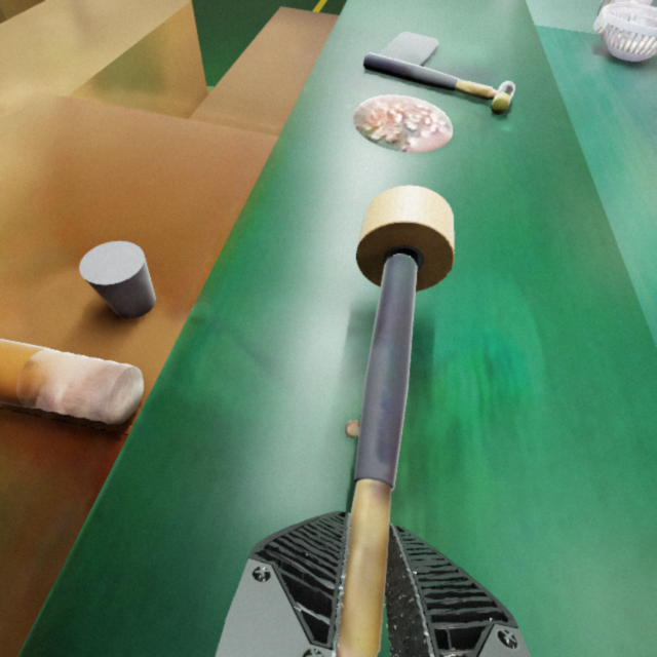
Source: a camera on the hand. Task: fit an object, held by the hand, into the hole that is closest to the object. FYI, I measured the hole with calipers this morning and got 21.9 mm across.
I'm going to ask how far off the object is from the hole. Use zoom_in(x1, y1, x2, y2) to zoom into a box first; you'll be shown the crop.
zoom_in(310, 230, 470, 390)
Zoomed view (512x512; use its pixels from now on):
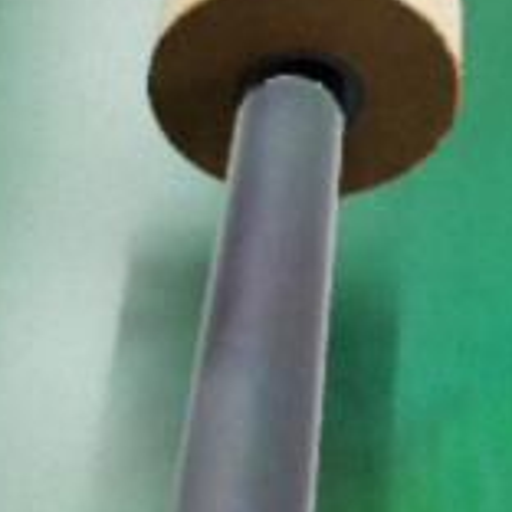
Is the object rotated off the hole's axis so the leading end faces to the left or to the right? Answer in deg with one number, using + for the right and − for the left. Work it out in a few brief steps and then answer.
Leading end at [290, 110]
50 mm back along its center line: [269, 282]
If it were straight, that would be at [271, 303]
The difference has a component of 3.4 px to the left
At about 5.63 px/mm, that's 3.4 / 5.63 = 0.6 mm
Its tail end leans asin(0.6 / 50) = 1° that way, so its leading end points to the right
Final answer: 1
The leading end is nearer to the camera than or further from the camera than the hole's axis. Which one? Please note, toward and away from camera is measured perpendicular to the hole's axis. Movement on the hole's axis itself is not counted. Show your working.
Leading end at [290, 110], hole at [299, 98]
Gap along the axis ≈ 7.6 mm
Pushed straight in, it lands at [293, 84]
Its miss has a component of 12.9 px nearer to the camera
Scale that way ≈ 3.54 px/mm
Offset = 12.9 / 3.54 = 3.6 mm
Final answer: Nearer
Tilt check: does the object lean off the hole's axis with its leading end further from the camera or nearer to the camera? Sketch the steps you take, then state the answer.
Leading end at [290, 110]
50 mm back along its center line: [269, 282]
If it were straight, that would be at [271, 303]
The difference has a component of 19.7 px nearer to the camera
At about 3.39 px/mm, that's 19.7 / 3.39 = 5.8 mm
Its tail end leans asin(5.8 / 50) = 7° that way, so its leading end points further from the camera
Final answer: Further
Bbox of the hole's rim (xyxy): [247, 58, 352, 135]
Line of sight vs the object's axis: 37 deg
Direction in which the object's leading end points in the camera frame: [0.20, -0.72, 0.66]
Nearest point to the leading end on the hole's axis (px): [296, 123]
